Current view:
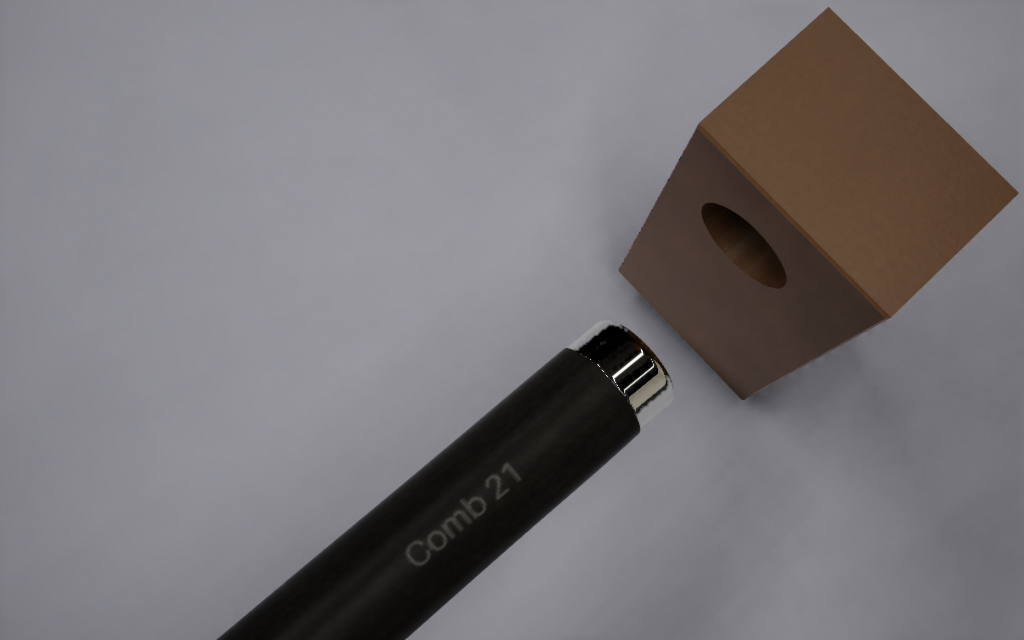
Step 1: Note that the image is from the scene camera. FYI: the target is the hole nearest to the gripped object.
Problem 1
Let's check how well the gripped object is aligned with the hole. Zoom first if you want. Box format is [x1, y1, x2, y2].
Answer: [300, 40, 900, 640]
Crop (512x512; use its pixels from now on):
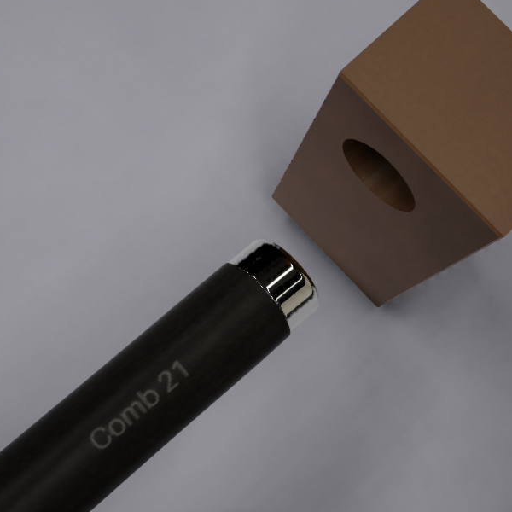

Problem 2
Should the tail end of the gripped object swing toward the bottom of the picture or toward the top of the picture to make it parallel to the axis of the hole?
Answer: down

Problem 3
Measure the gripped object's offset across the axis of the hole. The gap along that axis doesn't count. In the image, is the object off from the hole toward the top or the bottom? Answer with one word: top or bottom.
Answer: bottom

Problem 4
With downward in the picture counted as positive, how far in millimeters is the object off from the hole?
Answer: +2 mm

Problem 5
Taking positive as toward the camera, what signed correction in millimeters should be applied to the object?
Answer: +3 mm

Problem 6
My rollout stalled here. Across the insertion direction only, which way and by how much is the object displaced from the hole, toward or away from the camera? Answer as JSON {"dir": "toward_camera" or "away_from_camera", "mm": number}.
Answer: {"dir": "away_from_camera", "mm": 3}

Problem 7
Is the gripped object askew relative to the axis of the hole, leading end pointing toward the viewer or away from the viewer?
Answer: away

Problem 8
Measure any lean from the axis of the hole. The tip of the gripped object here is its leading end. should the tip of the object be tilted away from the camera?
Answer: no
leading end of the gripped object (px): (290, 271)
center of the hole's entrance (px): (378, 175)
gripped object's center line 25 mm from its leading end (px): (197, 351)
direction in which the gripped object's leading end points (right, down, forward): [0.75, -0.61, 0.28]
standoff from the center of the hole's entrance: 26 mm
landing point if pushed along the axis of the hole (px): (382, 186)
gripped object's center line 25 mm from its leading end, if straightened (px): (198, 356)
